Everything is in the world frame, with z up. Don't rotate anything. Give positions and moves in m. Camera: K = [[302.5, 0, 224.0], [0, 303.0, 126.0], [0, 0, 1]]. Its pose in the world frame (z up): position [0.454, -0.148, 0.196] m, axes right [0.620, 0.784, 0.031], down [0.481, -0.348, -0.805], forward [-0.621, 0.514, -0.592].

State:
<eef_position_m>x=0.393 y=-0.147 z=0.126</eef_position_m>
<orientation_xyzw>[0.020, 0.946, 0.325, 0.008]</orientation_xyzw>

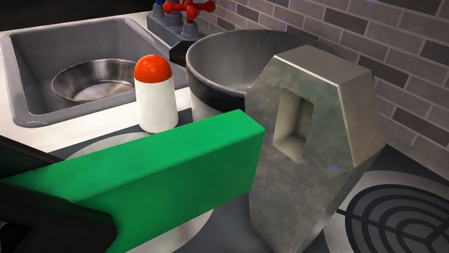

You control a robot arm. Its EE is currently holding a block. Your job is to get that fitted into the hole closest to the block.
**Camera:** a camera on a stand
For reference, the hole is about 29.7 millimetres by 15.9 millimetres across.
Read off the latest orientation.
[0.020, 0.946, 0.325, 0.008]
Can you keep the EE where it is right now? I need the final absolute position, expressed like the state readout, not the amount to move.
x=0.393 y=-0.147 z=0.126
